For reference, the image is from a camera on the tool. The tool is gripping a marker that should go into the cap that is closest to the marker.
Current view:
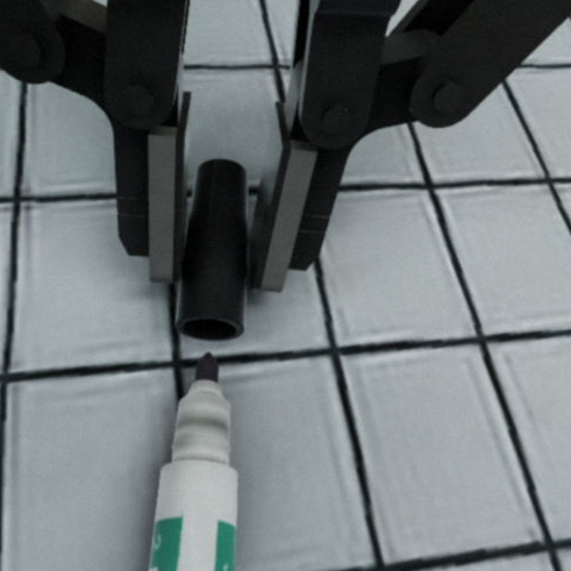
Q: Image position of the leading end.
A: (208, 353)
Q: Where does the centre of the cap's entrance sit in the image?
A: (209, 329)
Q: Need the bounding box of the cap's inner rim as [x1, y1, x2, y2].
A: [182, 319, 236, 338]
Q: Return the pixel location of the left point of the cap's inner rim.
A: (182, 327)
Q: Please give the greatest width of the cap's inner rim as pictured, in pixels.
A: 54 px
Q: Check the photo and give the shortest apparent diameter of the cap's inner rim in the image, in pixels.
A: 20 px
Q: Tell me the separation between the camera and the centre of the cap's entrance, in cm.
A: 12.8 cm
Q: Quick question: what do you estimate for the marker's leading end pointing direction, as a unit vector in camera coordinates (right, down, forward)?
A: [0.04, -0.79, 0.61]
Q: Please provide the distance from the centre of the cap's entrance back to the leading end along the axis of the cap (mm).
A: 5.5 mm
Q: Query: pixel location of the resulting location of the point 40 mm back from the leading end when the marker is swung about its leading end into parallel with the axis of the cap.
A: (192, 556)
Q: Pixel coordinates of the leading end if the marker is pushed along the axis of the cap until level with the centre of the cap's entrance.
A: (210, 330)
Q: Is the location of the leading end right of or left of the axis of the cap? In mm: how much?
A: right, 0.1 mm
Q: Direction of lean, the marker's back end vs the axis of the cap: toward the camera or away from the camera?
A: toward
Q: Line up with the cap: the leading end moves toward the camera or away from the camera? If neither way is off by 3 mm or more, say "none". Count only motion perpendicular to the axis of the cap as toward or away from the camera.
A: none
